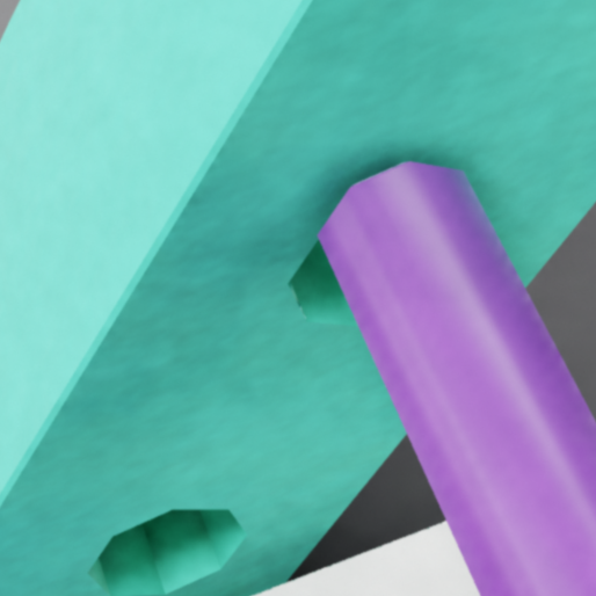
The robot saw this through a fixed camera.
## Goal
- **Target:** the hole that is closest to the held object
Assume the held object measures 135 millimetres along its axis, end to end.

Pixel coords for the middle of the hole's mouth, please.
[378, 267]
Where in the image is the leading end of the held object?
[392, 211]
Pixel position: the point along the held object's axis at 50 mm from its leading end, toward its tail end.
[569, 573]
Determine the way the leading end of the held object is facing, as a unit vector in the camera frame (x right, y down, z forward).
[-0.39, -0.77, 0.51]
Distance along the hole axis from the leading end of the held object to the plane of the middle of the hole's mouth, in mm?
2.8 mm
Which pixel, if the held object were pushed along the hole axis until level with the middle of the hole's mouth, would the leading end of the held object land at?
[384, 194]
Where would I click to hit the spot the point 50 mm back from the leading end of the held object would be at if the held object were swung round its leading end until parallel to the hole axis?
[566, 574]
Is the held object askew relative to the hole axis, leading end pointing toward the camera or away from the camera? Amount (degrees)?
0°
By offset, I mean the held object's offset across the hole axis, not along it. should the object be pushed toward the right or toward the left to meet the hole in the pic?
toward the left
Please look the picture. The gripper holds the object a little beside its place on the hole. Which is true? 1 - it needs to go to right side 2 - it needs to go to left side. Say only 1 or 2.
2
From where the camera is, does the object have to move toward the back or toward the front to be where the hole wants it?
back
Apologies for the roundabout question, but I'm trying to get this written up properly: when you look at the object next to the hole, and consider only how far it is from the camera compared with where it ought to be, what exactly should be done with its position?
Move it farther from the camera
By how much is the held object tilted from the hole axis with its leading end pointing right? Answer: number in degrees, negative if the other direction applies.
0
